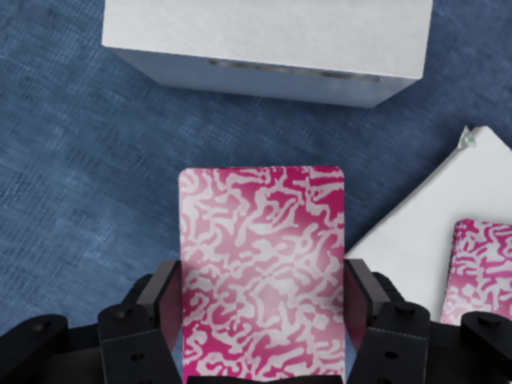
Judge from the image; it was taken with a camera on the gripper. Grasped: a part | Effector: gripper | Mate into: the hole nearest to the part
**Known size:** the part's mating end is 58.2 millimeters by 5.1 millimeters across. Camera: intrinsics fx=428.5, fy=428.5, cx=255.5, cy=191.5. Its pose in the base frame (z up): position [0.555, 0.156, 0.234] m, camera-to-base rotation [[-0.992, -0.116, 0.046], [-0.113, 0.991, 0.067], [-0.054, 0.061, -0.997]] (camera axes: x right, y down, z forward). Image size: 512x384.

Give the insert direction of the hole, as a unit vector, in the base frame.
[0.00, -1.00, 0.00]

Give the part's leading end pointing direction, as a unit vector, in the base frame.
[0.12, -0.99, 0.00]

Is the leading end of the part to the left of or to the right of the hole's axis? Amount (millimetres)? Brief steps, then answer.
Leading end at (261, 166), hole at (294, 71)
Gap along the axis ≈ 34.1 mm
Pushed straight in, it lands at (272, 68)
Its miss has a component of 22.3 px to the left
Scale that way ≈ 2.89 px/mm
Offset = 22.3 / 2.89 = 7.7 mm
Answer: 7.7 mm left

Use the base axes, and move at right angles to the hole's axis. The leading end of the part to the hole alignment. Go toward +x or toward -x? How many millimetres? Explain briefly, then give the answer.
Move to the right ≈ 7.7 mm, along [-1.00, 0.00, -0.02]
Move away from the viewer ≈ 0.7 mm, along [0.02, 0.00, -1.00]
x: 7.7 × -1.0 + 0.7 × 0.02 = -7.7 mm
Answer: 7.7 mm -x

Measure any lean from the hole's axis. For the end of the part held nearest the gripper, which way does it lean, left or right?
right

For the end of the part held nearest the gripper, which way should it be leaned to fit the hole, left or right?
left

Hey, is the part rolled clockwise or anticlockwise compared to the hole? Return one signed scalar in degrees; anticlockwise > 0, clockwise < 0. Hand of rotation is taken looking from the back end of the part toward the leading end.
-3
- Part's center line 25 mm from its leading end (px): (262, 236)
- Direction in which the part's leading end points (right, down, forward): [-0.01, -1.00, -0.06]
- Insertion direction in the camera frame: [0.11, -0.99, -0.07]
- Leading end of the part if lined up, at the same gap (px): (283, 168)
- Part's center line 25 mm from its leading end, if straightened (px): (253, 236)
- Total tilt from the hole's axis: 7°
